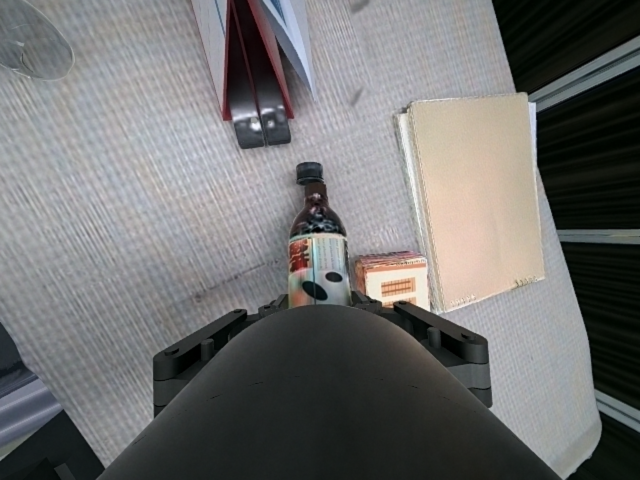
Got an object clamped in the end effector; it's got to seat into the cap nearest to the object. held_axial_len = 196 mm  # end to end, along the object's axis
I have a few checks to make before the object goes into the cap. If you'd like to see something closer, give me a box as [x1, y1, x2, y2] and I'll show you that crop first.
[250, 170, 360, 280]
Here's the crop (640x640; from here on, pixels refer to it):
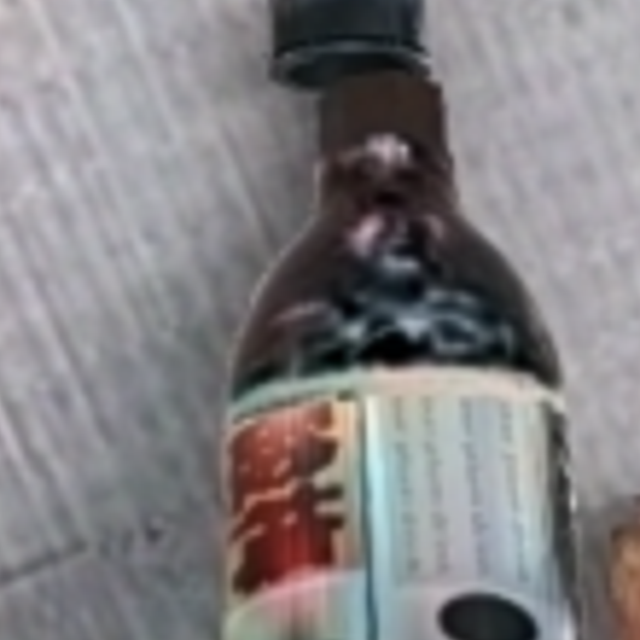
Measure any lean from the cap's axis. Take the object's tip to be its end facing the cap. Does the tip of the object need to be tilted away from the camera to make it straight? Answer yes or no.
no
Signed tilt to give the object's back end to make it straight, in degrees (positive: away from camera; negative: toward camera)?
+15°
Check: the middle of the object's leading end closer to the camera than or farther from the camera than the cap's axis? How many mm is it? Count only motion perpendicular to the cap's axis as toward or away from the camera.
Unclear from this view: somewhere between 10.0 mm closer and 8.0 mm farther. I'd look again from closer, or from another side.
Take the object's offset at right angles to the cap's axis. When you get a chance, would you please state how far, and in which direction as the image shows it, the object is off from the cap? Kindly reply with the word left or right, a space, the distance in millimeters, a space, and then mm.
right 6.0 mm
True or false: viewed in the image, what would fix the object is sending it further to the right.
False
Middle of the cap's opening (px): (350, 74)
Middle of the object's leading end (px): (383, 104)
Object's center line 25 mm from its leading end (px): (388, 227)
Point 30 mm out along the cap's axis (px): (356, 233)
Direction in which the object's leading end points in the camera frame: [-0.04, -0.97, 0.22]
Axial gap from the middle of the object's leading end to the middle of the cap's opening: 5.7 mm
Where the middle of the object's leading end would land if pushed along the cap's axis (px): (381, 74)
